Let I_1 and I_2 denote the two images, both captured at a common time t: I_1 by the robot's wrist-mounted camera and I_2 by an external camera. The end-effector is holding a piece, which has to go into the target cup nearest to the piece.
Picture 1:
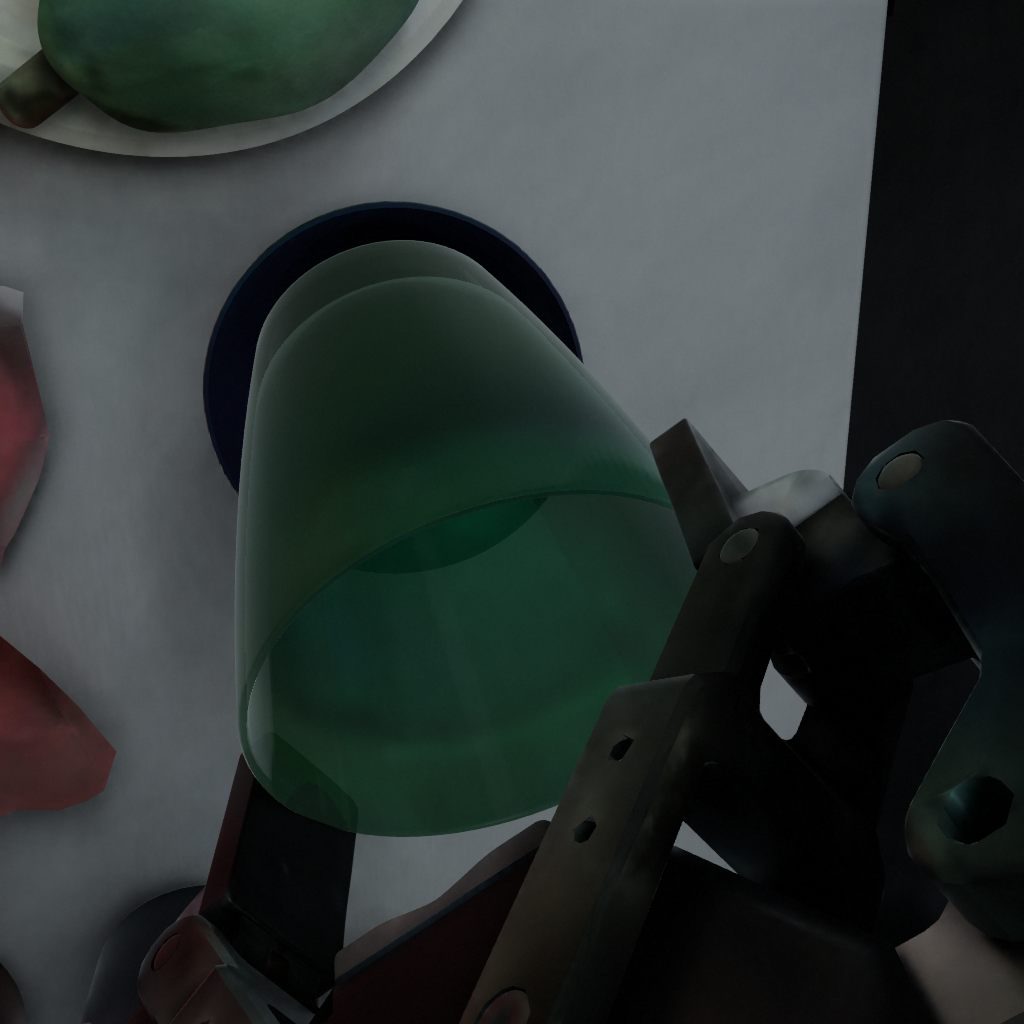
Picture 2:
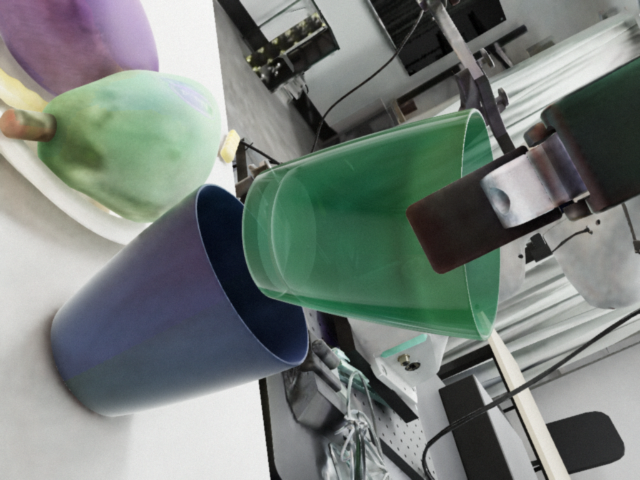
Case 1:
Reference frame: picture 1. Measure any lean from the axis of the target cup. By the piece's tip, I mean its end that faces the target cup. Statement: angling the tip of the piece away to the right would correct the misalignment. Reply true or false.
true
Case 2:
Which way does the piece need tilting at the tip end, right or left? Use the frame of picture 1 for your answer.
Right
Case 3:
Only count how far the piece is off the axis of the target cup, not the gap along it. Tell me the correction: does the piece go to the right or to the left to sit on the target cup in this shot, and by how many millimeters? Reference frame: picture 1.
To the right, 2.8 millimeters
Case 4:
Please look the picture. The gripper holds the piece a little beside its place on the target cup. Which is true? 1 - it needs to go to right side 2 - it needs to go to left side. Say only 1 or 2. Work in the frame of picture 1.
1
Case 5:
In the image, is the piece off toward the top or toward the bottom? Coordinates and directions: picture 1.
Top
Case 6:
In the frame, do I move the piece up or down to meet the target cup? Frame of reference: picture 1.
down
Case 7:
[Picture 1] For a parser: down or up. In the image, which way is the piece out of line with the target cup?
up
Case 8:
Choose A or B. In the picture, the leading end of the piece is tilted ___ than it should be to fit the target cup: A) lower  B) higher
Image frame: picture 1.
B
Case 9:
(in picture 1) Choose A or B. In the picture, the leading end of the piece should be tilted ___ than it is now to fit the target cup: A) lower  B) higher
A
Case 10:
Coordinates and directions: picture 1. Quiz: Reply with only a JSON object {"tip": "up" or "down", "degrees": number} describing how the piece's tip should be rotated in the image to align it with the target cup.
{"tip": "down", "degrees": 24}
